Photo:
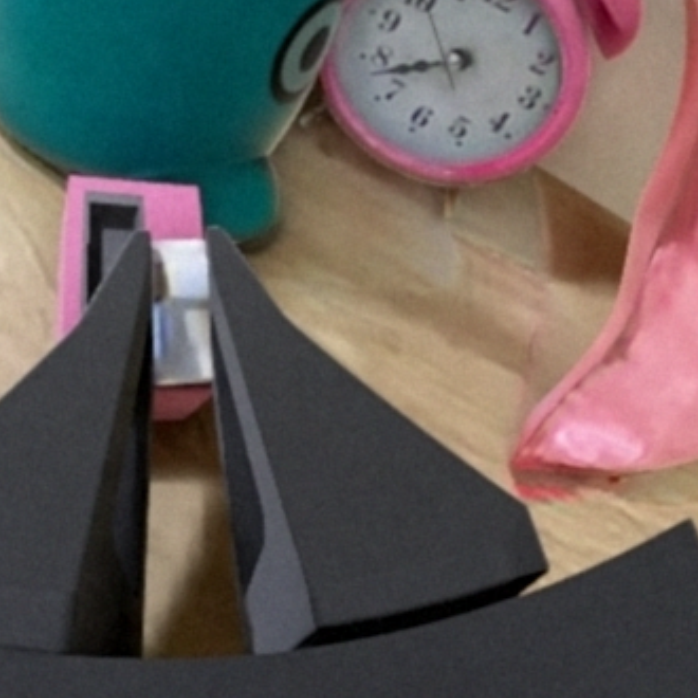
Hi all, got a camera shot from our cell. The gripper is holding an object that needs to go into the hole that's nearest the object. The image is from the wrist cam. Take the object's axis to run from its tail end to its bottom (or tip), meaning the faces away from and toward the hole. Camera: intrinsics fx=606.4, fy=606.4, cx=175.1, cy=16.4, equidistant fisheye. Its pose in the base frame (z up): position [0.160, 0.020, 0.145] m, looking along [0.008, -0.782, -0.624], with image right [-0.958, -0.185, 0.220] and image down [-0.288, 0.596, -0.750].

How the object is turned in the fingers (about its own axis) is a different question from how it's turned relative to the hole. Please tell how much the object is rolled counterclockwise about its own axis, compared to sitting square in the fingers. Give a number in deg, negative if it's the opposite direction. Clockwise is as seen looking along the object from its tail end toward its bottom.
2
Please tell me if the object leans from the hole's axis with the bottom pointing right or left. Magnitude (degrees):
1° right
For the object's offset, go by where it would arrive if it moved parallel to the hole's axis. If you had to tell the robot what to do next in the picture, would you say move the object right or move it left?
I'd say move it left.
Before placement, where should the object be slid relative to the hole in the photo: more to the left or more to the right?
It should be slid more to the left.
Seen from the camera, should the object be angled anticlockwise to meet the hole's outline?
No
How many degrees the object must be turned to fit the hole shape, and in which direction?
2° clockwise
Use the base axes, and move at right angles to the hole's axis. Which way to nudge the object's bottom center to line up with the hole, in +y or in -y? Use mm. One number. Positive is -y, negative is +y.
13.5
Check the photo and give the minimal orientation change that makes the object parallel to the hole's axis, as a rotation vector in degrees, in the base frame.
[11, -3, 0]
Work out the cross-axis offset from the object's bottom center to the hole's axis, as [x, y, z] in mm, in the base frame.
[14.2, -13.5, 0.0]
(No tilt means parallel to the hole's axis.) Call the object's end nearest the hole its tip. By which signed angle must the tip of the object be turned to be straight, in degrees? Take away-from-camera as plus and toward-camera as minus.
-12°
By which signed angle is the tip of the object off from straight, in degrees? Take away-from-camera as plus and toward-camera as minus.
+12°
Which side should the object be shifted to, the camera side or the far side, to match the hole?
The far side, 11.2 mm.
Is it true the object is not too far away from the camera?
Yes
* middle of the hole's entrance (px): (114, 257)
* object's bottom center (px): (176, 316)
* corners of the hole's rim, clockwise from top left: (89, 201), (139, 205), (142, 317), (86, 314)
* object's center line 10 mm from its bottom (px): (184, 305)
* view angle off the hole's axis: 28°
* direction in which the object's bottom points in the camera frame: [-0.14, 0.63, 0.76]
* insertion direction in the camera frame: [-0.22, 0.75, 0.62]
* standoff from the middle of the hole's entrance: 8.9 mm
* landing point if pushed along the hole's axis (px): (166, 332)
